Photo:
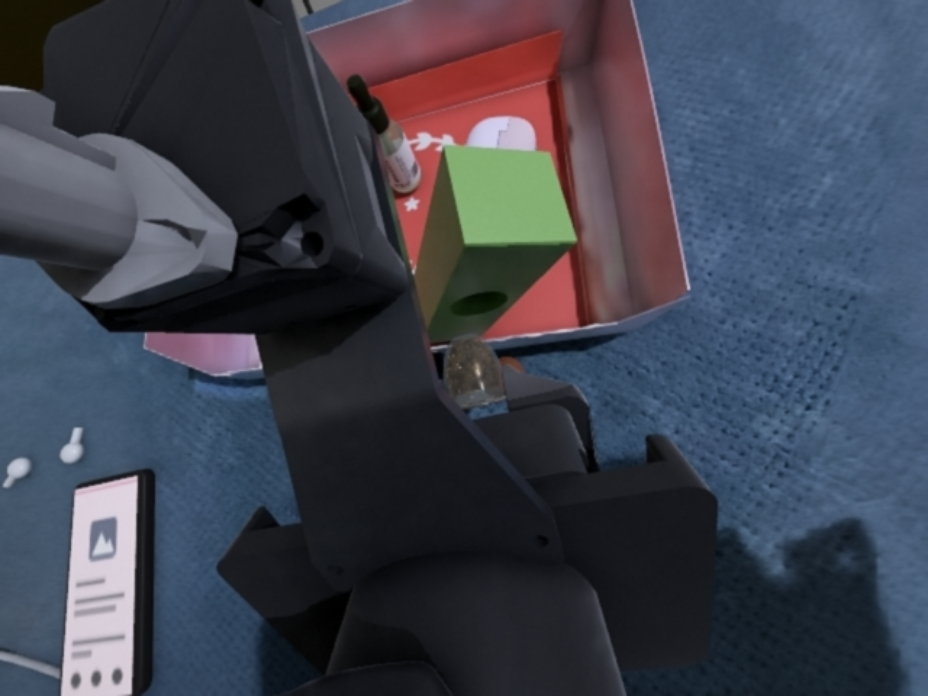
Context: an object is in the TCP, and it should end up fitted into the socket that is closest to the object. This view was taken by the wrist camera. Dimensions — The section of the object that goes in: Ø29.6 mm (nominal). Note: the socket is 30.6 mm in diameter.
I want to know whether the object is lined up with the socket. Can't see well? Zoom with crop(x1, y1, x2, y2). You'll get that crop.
crop(370, 230, 560, 420)
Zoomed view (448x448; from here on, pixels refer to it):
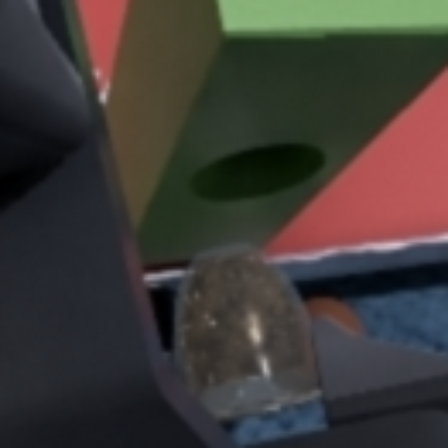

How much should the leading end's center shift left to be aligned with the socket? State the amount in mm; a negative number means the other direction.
-10.6

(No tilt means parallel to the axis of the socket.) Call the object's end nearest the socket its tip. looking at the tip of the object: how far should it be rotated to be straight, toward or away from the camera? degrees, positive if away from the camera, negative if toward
+6°

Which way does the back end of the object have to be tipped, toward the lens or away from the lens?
Toward the lens

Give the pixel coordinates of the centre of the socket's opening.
[257, 174]

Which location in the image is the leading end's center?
[222, 250]

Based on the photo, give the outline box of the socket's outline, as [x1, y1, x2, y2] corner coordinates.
[188, 143, 326, 200]

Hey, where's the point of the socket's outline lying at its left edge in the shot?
[188, 189]

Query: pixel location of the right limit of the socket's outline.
[326, 159]

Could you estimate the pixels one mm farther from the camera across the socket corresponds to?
1.6

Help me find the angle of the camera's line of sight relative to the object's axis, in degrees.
81

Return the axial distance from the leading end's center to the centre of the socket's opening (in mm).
15.3

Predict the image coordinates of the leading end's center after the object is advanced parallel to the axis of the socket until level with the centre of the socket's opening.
[209, 184]
